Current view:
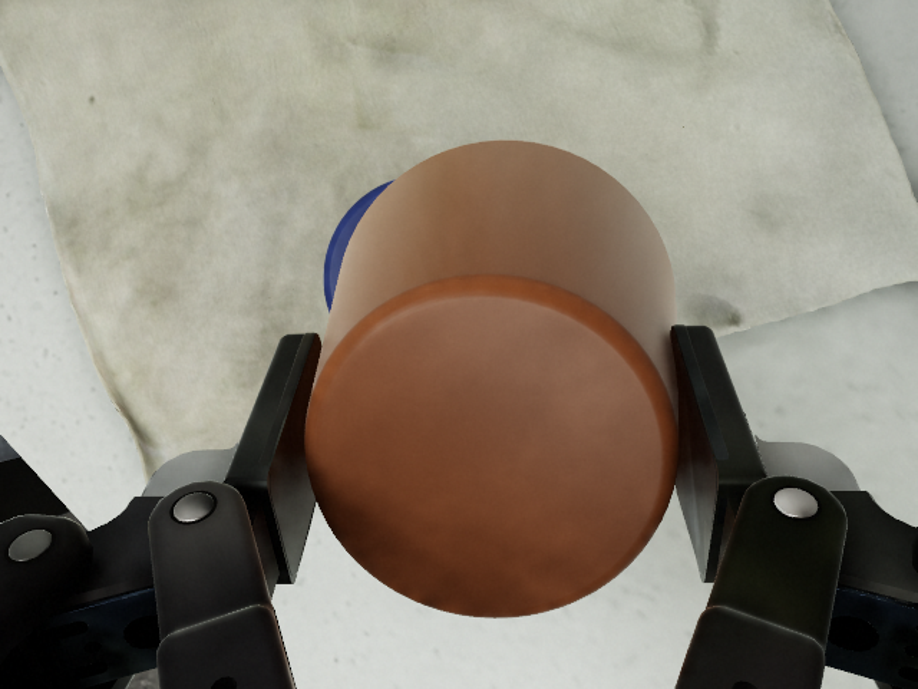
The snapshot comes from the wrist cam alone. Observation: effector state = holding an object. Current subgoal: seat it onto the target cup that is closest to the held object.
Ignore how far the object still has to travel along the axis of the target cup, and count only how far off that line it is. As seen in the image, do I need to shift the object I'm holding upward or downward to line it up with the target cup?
upward

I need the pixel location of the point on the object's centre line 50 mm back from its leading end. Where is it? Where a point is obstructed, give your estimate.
(496, 384)

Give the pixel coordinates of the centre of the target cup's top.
(423, 276)

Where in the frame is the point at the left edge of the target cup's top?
(322, 277)

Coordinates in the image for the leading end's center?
(504, 310)

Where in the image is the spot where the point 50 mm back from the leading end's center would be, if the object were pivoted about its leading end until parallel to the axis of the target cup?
(497, 302)

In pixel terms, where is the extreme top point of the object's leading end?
(502, 139)

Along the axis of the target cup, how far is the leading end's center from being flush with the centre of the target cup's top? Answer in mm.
Hard to tell when looking along the axis: about 0 to 23 mm. A look from the side would settle it.

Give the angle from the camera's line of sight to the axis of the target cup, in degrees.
8 degrees

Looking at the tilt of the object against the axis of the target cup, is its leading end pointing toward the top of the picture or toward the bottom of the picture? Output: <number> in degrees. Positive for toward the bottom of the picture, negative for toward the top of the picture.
-17

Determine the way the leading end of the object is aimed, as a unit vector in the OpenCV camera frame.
[0.08, -0.30, 0.95]

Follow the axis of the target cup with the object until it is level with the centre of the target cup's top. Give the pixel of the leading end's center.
(505, 312)

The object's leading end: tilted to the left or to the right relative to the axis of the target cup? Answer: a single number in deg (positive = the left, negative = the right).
0

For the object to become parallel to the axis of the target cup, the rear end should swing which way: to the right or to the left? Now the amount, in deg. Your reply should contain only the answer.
0 degrees
